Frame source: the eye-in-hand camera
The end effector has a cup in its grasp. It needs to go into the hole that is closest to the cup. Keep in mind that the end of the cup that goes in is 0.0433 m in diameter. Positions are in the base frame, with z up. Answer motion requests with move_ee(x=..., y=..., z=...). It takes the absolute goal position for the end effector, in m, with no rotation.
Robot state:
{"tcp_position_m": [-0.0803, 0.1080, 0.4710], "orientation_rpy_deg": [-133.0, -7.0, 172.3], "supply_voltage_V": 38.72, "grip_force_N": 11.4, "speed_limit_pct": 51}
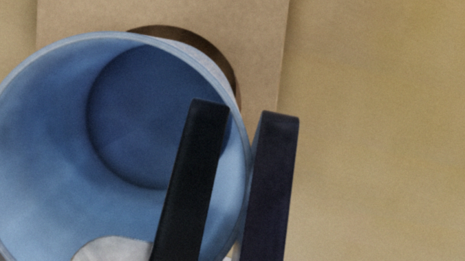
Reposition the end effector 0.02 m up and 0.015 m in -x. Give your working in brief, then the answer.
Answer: Now at [-0.0803, 0.1080, 0.4710]
Move by [-0.0150, 0.0000, 0.0200]
x: -0.0803 - 0.0150 = -0.0953
y: 0.1080 + 0.0000 = 0.1080
z: 0.4710 + 0.0200 = 0.4910
So: move_ee(x=-0.0953, y=0.1080, z=0.4910)
